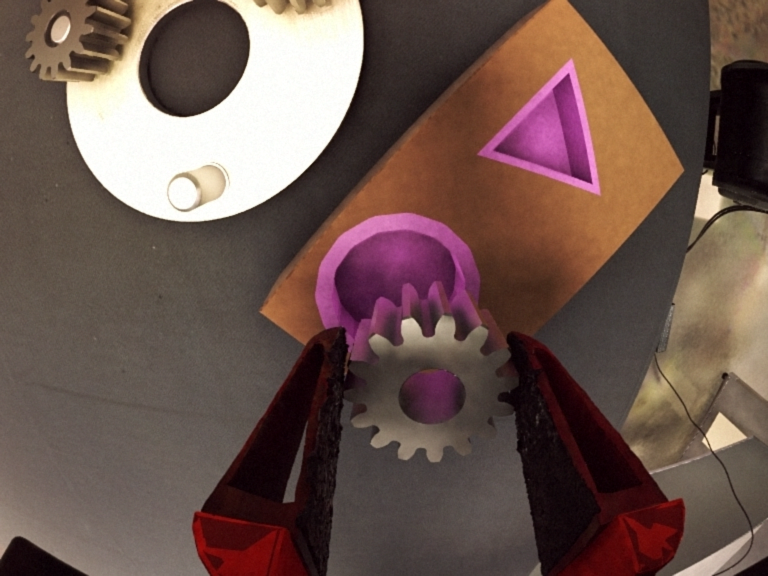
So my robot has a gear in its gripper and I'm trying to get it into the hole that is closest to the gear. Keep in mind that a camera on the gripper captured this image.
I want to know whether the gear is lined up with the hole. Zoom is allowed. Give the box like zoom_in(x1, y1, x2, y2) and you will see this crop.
zoom_in(300, 190, 570, 460)
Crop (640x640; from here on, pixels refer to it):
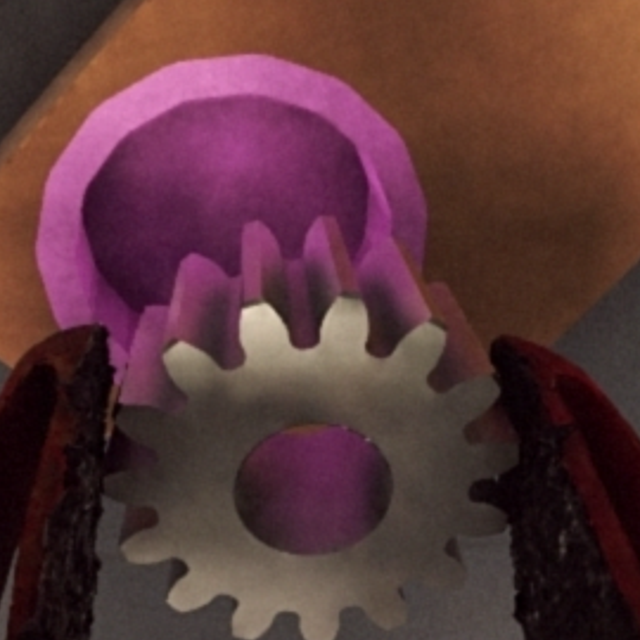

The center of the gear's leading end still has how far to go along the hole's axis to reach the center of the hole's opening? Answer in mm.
24.4 mm

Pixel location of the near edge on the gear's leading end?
[264, 217]

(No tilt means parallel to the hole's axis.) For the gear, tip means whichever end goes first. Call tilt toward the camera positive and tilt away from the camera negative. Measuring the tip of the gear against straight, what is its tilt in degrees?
-6.7°

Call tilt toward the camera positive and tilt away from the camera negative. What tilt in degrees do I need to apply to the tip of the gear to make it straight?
+6.7°

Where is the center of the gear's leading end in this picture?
[300, 379]

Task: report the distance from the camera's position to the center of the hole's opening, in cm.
12.9 cm

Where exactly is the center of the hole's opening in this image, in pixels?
[235, 250]

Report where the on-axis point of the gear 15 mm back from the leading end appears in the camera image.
[307, 440]

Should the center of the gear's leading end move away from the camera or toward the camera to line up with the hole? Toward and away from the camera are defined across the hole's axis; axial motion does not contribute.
Toward

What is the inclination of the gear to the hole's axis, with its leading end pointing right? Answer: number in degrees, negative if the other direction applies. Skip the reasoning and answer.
4.0

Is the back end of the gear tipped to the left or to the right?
left

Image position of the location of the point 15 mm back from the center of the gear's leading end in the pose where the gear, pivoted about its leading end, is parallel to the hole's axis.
[320, 451]

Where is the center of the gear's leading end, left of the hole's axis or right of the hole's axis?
Right

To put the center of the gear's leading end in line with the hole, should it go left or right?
Left

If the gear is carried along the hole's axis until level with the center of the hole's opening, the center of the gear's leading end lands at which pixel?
[276, 292]
